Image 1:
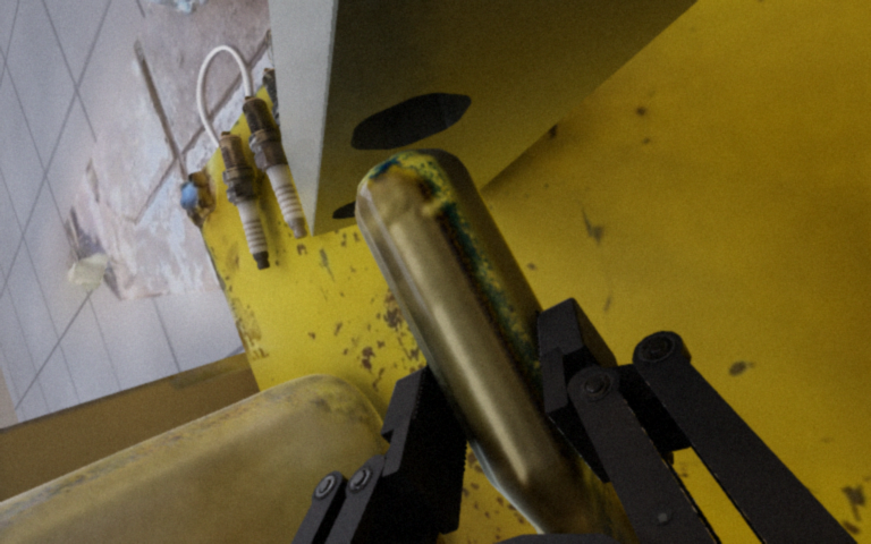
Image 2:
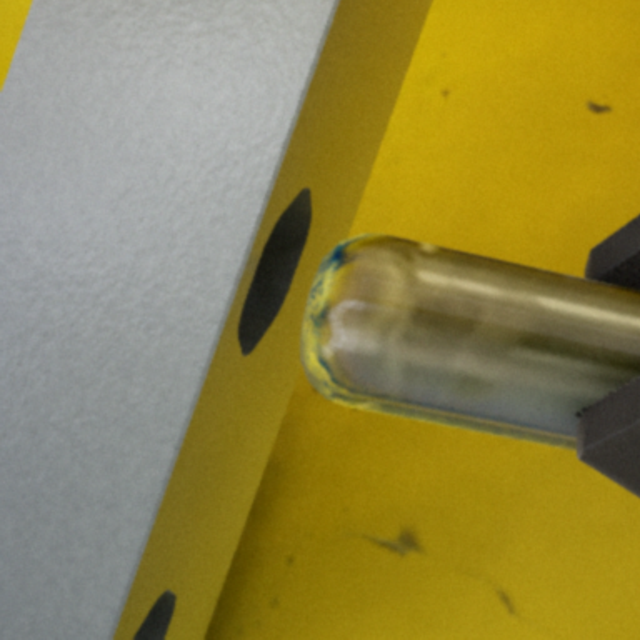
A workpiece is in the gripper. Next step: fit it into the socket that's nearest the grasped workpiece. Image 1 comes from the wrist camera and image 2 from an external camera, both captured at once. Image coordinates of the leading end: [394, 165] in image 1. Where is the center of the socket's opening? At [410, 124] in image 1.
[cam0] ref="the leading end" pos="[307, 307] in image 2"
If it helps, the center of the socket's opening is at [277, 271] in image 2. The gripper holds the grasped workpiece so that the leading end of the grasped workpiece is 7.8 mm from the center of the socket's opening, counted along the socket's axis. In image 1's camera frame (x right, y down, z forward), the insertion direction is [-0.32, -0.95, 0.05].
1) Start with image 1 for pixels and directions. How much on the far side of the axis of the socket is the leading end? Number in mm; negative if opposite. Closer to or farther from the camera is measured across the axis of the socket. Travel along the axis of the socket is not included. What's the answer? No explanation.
+0.9

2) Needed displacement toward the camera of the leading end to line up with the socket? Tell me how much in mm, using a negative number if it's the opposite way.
+0.9

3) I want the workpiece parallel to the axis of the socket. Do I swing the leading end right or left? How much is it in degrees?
Right, 9°

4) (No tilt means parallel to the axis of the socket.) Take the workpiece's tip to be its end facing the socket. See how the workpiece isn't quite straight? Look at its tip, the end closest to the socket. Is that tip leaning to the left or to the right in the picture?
Left

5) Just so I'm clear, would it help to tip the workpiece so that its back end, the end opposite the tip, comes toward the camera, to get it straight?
No
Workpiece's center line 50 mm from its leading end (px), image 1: [495, 361]
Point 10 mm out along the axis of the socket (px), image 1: [424, 164]
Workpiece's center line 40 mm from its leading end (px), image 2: [551, 358]
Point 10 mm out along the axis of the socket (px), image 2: [334, 292]
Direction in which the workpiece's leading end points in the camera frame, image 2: [-0.97, -0.22, -0.13]
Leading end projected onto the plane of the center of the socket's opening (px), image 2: [261, 290]
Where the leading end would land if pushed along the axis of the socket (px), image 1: [384, 134]

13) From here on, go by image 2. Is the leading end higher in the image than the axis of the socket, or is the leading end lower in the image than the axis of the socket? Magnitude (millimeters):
Lower, 3.7 mm
